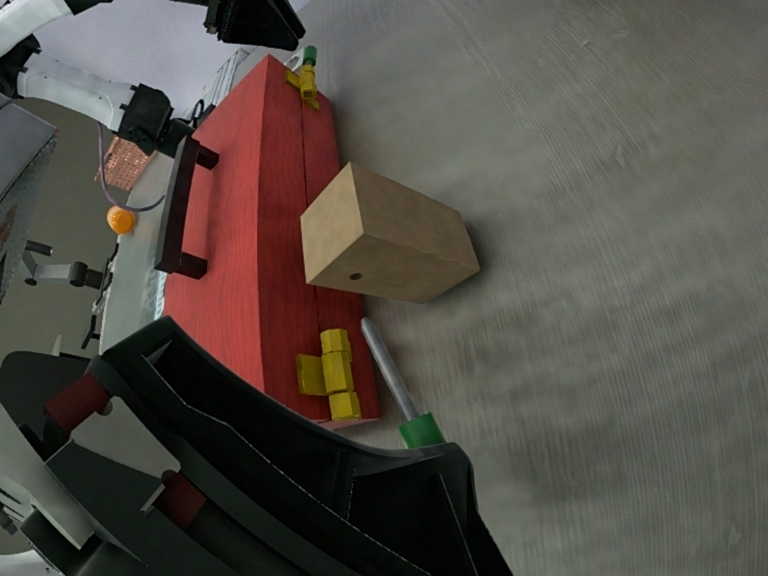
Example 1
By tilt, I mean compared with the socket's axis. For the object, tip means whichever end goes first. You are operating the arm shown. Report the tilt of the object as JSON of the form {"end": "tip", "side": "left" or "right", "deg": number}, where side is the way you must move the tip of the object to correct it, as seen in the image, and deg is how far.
{"end": "tip", "side": "right", "deg": 14}
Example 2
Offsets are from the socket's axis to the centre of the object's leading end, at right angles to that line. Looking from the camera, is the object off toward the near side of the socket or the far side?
Near side
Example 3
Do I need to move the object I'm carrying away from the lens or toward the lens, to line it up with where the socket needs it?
I need to move it away from the lens.
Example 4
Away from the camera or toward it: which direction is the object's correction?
Away from the camera.
